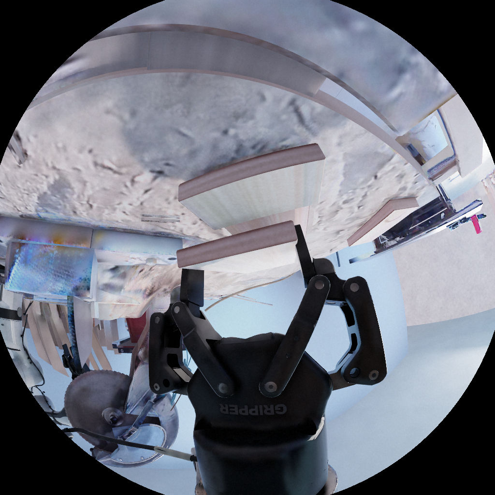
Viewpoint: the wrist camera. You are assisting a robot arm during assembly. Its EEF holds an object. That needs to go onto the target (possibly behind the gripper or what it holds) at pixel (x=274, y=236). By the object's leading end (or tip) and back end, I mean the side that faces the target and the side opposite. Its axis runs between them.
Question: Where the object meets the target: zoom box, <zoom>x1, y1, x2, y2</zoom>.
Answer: <zoom>80, 120, 340, 380</zoom>
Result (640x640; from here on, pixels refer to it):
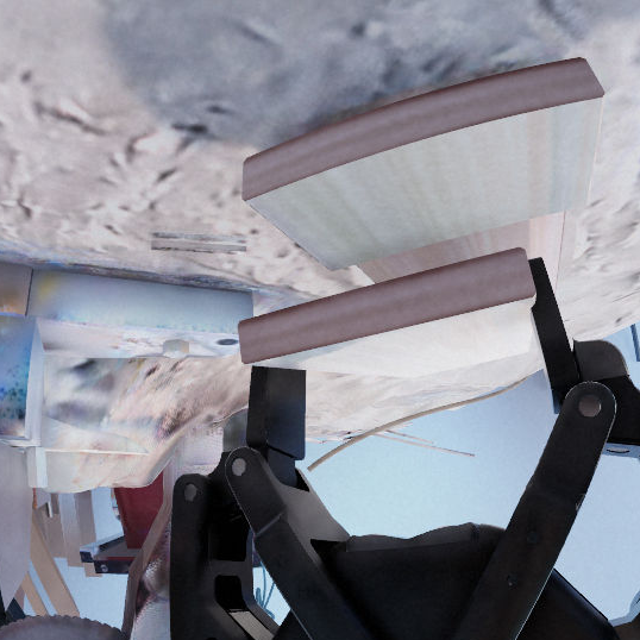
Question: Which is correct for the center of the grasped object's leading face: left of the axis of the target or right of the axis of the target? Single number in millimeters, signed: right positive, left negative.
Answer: -21.2
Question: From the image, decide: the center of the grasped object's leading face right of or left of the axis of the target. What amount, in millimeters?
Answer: 21.2 mm left
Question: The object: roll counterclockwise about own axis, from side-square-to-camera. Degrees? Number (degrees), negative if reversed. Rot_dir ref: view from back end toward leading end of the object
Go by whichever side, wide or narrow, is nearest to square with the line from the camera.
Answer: +10
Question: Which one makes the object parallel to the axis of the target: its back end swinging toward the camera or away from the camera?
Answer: toward
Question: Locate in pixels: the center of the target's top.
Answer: (478, 286)
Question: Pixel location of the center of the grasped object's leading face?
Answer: (438, 329)
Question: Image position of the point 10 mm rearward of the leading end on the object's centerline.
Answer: (442, 352)
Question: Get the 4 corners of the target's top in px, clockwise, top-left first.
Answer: (313, 229), (573, 158), (553, 315), (437, 342)
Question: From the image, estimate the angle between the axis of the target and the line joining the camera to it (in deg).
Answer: 71
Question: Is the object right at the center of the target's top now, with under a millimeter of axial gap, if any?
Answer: no
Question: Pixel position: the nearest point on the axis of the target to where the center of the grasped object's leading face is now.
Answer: (486, 323)
